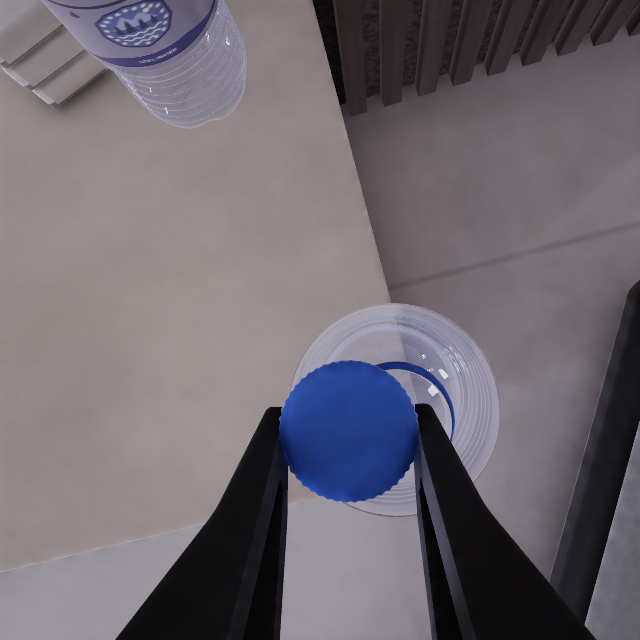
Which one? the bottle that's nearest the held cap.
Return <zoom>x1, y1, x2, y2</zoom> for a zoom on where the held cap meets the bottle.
<zoom>200, 320, 500, 620</zoom>
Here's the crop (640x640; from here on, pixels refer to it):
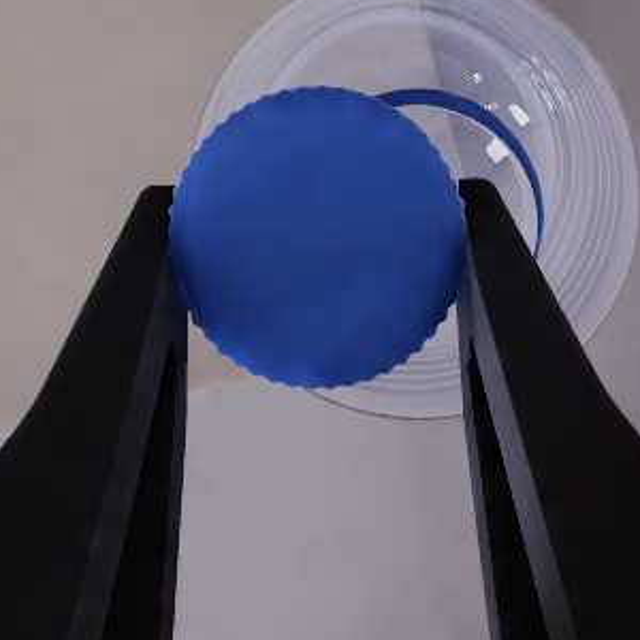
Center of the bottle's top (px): (421, 222)
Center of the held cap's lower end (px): (318, 230)
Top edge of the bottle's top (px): (420, 105)
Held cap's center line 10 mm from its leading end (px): (316, 235)
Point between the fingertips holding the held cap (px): (318, 213)
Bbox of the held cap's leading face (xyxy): [177, 88, 462, 376]
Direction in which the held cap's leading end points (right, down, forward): [0.06, 0.12, 0.99]

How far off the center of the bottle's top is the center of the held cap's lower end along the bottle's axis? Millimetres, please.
Can't tell exactly from nearly end-on: roughly 7 to 24 mm. A look from the side would settle it.
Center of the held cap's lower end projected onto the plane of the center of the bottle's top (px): (323, 219)

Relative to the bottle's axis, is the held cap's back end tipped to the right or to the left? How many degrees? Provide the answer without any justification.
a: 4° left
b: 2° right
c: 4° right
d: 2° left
b

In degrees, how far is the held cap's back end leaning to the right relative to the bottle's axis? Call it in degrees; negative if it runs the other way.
2

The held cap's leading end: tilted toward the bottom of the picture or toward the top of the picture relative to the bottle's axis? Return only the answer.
Down

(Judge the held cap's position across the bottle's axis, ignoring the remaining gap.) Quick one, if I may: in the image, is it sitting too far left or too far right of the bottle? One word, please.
left
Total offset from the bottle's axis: 11 mm
